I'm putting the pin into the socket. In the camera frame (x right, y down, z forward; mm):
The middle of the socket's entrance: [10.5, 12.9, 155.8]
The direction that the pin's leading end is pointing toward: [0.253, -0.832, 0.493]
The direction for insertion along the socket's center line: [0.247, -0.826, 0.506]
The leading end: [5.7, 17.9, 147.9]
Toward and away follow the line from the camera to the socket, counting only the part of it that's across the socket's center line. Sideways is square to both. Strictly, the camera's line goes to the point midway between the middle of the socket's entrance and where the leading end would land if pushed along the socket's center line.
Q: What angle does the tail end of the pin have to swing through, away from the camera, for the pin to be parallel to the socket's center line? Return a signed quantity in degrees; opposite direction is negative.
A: -1

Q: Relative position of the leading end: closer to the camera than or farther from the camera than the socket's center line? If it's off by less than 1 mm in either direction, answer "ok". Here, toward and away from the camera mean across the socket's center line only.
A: Closer

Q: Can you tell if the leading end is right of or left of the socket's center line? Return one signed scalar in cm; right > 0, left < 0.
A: -0.28

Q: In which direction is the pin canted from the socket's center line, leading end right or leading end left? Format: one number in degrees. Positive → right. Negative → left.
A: 0
